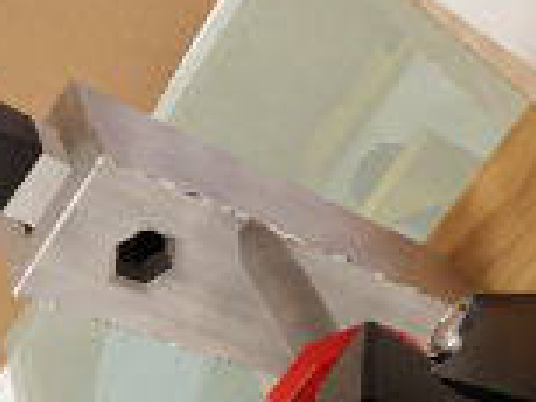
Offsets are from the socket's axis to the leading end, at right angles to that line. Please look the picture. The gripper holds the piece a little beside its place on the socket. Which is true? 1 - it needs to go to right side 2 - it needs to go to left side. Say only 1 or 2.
2

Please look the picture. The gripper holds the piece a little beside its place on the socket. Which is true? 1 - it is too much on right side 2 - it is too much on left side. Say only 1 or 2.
1

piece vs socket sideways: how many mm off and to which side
12.4 mm, right

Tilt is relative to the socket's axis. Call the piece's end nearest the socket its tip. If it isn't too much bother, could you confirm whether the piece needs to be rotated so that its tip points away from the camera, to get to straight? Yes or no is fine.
Yes
